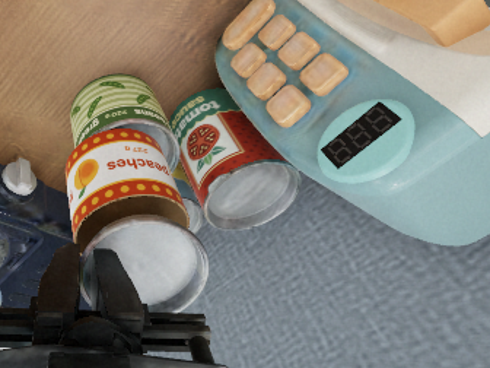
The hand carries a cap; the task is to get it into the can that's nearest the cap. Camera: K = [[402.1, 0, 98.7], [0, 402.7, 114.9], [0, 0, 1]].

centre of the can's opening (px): (132, 233)
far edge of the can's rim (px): (140, 263)
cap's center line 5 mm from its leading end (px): (142, 268)
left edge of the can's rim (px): (77, 248)
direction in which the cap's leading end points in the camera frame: [-0.06, -0.38, 0.92]
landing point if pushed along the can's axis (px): (133, 233)
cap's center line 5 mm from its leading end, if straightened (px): (143, 270)
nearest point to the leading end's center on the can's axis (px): (139, 261)
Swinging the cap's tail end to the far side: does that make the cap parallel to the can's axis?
yes
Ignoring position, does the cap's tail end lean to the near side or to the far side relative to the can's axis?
near side
